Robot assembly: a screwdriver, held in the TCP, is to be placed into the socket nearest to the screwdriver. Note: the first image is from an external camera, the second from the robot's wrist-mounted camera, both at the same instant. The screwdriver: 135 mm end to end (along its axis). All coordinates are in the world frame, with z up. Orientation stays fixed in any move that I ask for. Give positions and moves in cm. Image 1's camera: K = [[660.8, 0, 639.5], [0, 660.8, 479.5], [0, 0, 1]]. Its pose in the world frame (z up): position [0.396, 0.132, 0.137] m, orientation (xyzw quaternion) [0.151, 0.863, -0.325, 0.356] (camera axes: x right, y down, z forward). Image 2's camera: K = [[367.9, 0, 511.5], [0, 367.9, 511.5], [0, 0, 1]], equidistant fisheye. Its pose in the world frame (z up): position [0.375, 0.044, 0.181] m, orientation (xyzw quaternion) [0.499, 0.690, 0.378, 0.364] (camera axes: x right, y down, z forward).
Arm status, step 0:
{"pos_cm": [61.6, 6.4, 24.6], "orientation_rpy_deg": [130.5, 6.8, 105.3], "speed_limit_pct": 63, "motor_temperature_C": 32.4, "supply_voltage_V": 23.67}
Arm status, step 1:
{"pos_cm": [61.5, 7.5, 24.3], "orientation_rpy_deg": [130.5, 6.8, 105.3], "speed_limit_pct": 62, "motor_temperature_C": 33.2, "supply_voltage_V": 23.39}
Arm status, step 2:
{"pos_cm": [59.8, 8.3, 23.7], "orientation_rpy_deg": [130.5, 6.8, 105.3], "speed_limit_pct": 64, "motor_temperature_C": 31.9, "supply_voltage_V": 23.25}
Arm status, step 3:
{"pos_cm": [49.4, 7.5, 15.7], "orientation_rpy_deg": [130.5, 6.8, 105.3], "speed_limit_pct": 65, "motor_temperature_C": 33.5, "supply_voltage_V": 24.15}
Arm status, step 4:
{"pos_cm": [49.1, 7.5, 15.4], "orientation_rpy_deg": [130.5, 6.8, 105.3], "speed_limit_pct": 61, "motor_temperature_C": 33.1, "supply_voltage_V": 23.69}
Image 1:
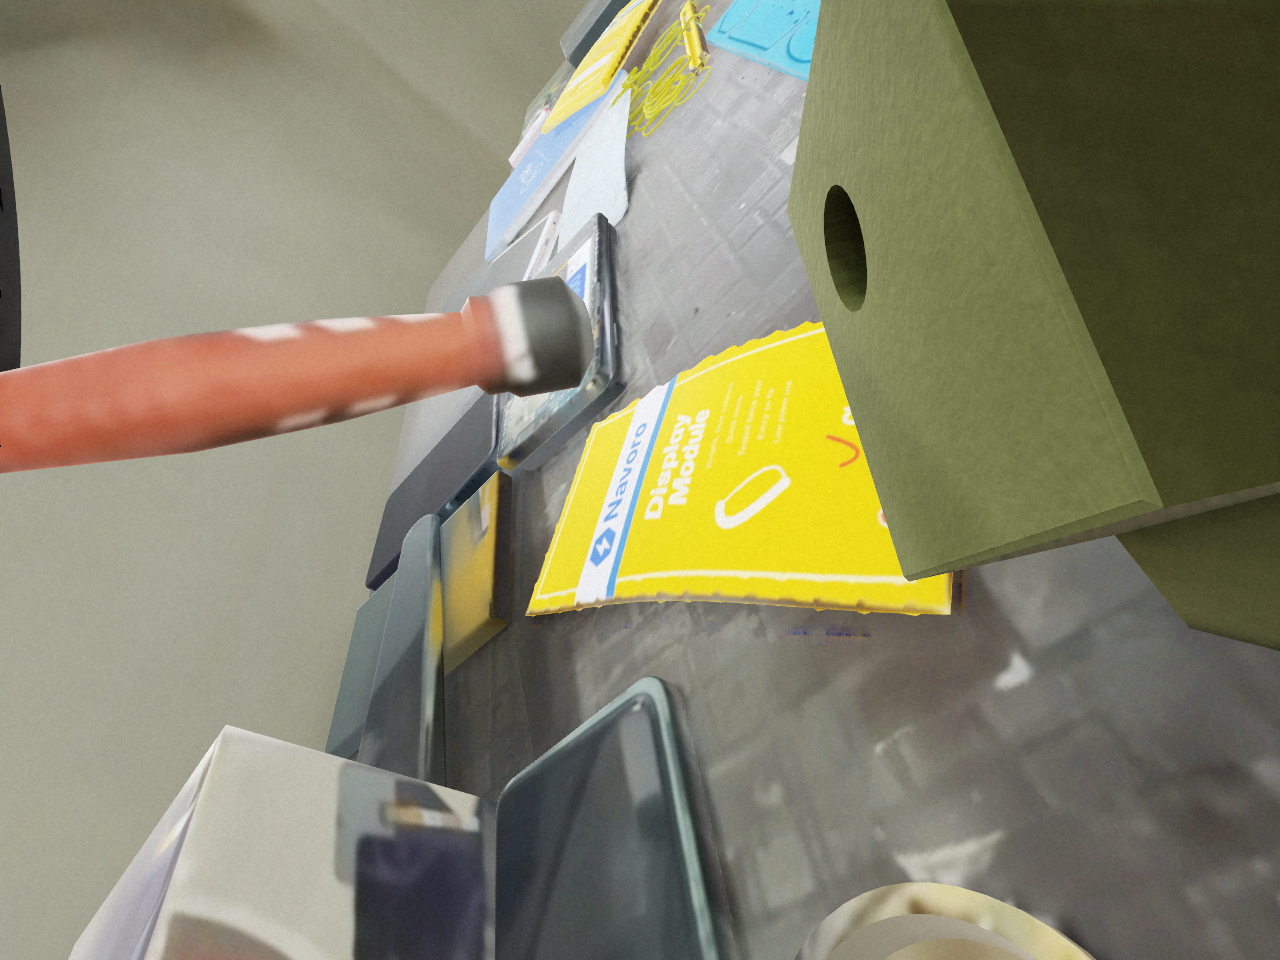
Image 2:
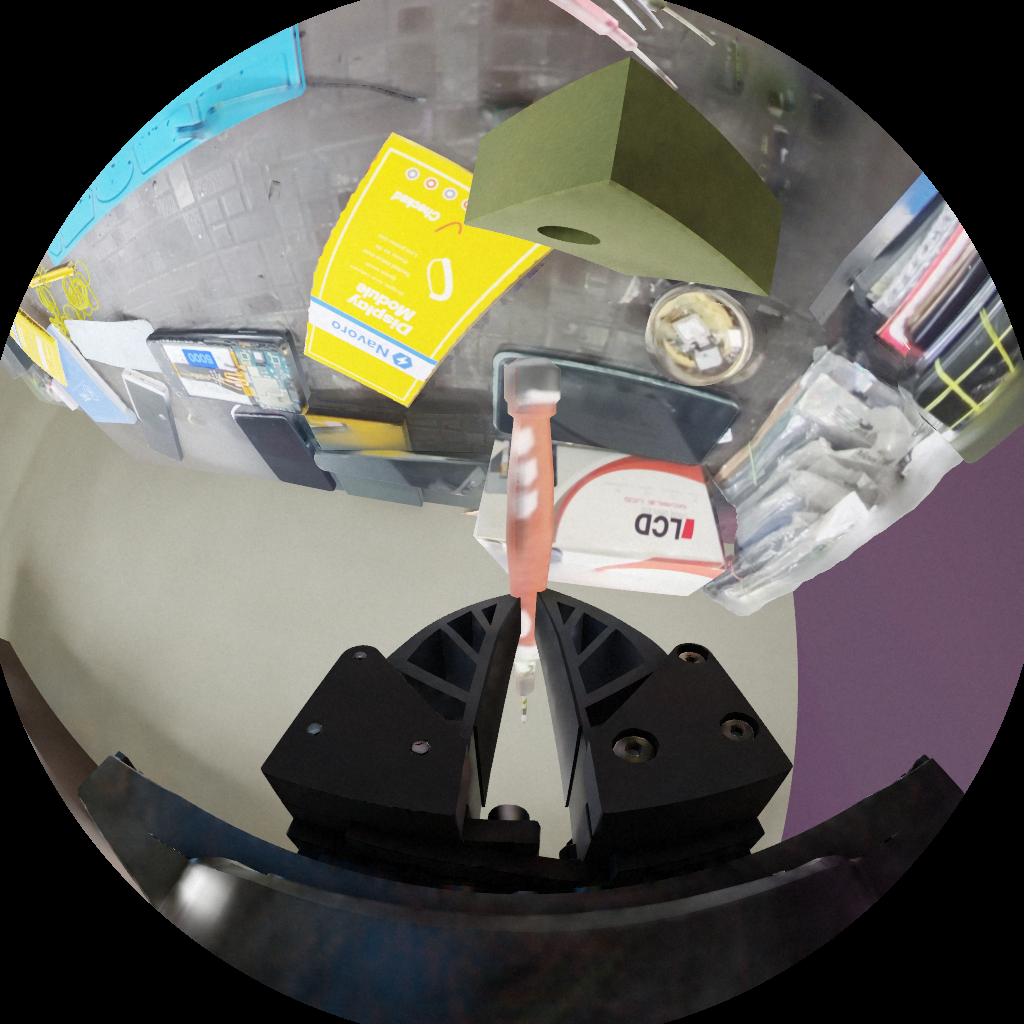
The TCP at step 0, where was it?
[61.6, 6.4, 24.6]
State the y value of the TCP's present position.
7.5
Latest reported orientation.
[130.5, 6.8, 105.3]
